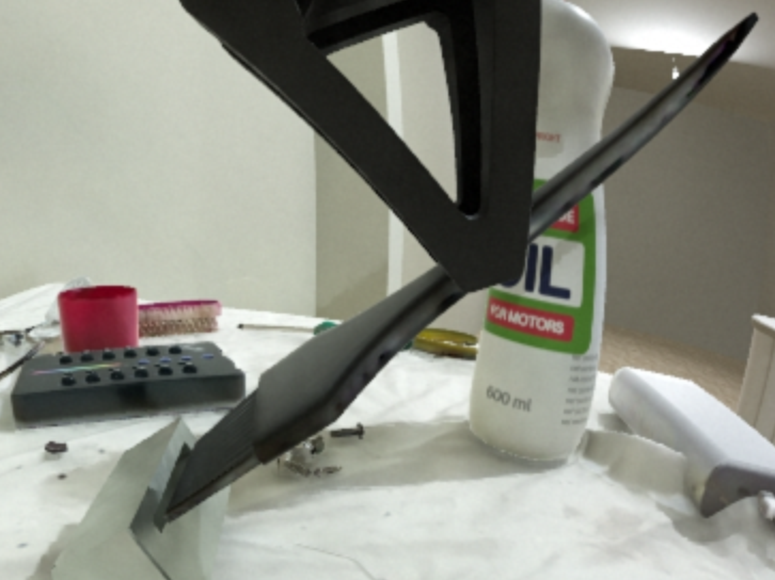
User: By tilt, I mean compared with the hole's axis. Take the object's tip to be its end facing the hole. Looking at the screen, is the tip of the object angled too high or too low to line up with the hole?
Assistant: Too low
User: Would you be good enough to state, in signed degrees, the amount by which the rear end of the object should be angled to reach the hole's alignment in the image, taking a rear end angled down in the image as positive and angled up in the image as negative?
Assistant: +5.3°
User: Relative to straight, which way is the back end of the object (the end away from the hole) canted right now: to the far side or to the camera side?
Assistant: Camera side
